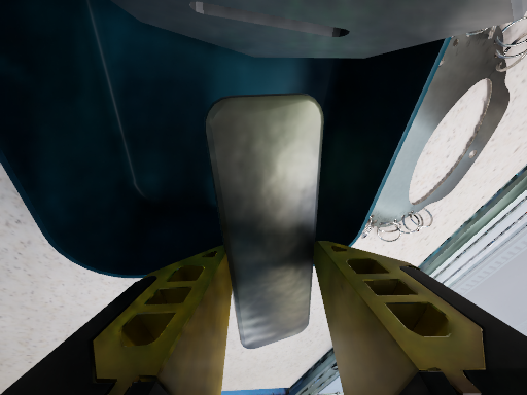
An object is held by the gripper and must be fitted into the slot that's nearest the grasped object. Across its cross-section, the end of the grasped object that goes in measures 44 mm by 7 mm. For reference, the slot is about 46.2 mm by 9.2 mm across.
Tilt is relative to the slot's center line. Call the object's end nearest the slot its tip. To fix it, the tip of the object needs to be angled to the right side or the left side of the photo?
It needs to be angled to the right side.
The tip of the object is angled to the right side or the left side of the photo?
It is angled to the left side.
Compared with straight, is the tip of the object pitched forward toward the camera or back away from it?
The tip is pitched back away from the camera.
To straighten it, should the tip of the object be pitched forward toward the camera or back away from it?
The tip should be pitched forward toward the camera.
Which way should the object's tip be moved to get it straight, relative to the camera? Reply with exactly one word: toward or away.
toward
